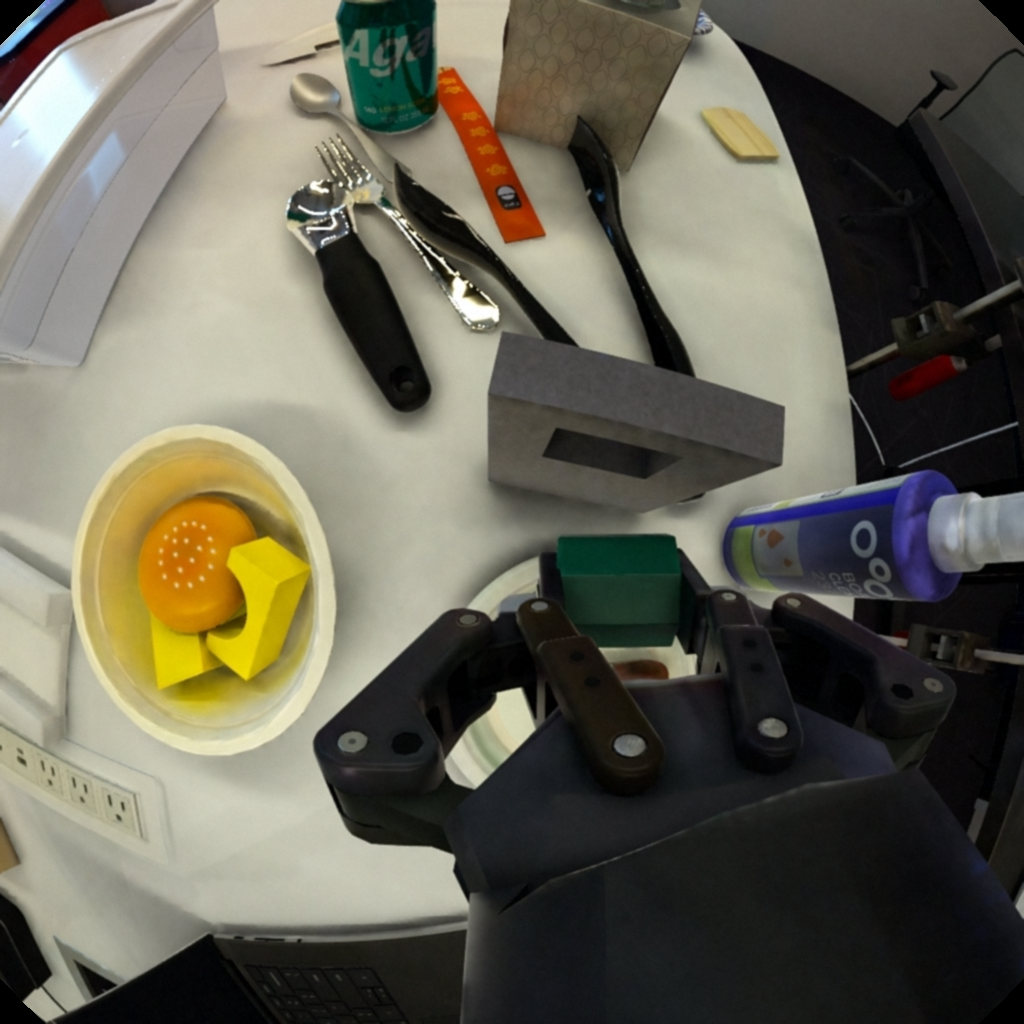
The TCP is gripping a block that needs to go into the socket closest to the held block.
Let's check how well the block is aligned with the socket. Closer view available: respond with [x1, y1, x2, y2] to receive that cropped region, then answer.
[500, 410, 830, 740]
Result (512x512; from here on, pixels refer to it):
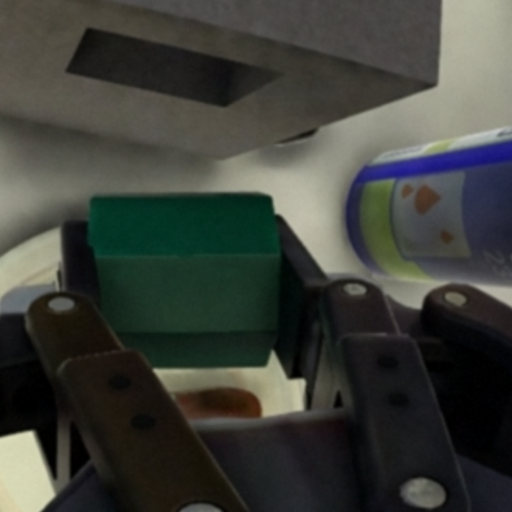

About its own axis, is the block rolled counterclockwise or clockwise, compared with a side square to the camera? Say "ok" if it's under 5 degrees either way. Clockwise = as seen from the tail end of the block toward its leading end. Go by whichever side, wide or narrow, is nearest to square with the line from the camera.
ok

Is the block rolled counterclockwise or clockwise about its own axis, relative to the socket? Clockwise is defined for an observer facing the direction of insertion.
counterclockwise

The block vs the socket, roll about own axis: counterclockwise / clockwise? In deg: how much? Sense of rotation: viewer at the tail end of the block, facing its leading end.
counterclockwise, 11 degrees

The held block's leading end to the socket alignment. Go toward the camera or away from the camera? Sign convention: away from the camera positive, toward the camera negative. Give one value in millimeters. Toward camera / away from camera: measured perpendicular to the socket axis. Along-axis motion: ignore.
-10.0

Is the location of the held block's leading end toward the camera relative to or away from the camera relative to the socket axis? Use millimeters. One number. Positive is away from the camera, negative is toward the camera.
10.0

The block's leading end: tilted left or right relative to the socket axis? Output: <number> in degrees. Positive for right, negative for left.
-10

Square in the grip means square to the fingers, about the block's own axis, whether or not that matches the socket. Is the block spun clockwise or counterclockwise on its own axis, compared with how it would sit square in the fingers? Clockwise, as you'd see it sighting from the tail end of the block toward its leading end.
counterclockwise

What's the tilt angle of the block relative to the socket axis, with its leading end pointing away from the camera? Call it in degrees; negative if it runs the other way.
-9

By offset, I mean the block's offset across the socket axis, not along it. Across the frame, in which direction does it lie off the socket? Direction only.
right

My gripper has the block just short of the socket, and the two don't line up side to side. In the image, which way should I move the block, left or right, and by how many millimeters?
Left, 7.5 mm
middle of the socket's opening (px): (165, 72)
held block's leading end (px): (179, 194)
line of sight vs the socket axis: 75 degrees
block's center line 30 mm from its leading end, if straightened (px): (154, 326)
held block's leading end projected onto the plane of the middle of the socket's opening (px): (196, 89)
